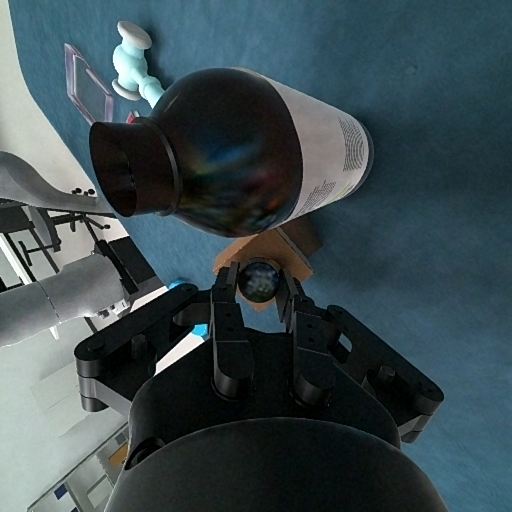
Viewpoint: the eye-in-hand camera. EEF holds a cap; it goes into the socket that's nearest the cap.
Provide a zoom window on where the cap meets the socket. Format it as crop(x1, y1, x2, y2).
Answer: crop(210, 220, 310, 320)
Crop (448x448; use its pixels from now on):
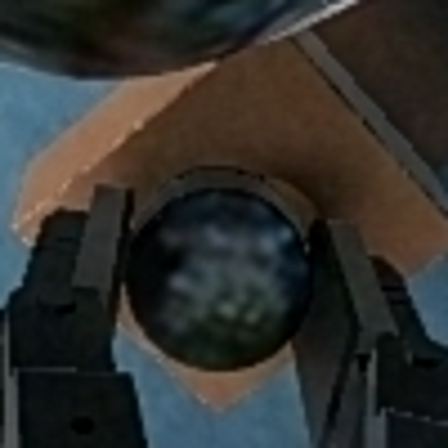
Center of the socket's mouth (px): [236, 259]
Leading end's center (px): [215, 251]
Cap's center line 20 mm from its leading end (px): [219, 288]
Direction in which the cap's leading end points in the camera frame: [-0.03, -0.19, 0.98]
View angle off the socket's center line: 32 degrees
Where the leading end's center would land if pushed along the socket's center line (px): [213, 235]

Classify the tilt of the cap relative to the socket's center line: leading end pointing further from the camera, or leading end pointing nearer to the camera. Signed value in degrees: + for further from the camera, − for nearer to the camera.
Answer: 15

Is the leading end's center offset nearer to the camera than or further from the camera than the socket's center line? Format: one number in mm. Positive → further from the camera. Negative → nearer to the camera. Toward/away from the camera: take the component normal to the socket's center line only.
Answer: -5.6

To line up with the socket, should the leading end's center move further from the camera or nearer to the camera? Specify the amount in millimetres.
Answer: Further, 5.6 mm
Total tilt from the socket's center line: 15 degrees
